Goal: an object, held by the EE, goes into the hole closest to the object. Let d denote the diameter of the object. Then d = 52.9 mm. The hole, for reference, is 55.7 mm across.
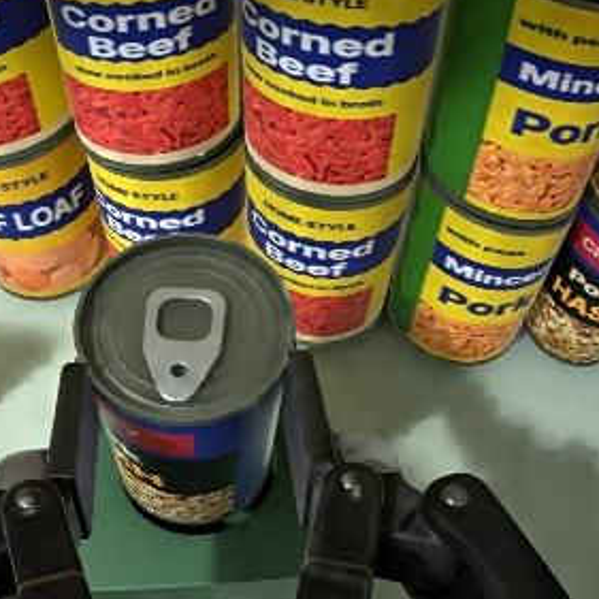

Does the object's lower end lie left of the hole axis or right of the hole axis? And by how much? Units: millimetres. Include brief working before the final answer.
Bottom at (193, 450), hole at (197, 459)
Gap along the axis ≈ 7.3 mm
Pushed straight in, it lands at (195, 458)
Its miss has a component of 1.6 px left
Scale that way ≈ 2.86 px/mm
Offset = 1.6 / 2.86 = 0.6 mm
Answer: 0.6 mm left

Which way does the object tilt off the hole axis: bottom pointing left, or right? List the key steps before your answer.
Bottom at (193, 450)
50 mm back along its center line: (188, 382)
If it were straight, that would be at (178, 374)
The difference has a component of 8.5 px right
At about 3.62 px/mm, that's 8.5 / 3.62 = 2.3 mm
Its top leans asin(2.3 / 50) = 3° that way, so its bottom points left
Answer: Left

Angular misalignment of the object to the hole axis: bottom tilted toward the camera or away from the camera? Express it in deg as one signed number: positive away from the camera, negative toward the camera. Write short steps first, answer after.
Bottom at (193, 450)
50 mm back along its center line: (188, 382)
If it were straight, that would be at (178, 374)
The difference has a component of 9.1 px toward the camera
At about 3.09 px/mm, that's 9.1 / 3.09 = 2.9 mm
Its top leans asin(2.9 / 50) = 3° that way, so its bottom points away from the camera
Answer: 3
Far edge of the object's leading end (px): (180, 382)
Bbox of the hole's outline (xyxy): [118, 390, 277, 535]
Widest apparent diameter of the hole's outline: 159 px
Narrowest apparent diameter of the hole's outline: 144 px
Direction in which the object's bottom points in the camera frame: [0.07, 0.49, 0.87]
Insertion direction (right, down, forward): [0.13, 0.53, 0.84]
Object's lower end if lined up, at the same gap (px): (195, 450)
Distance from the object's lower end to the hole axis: 0.6 mm
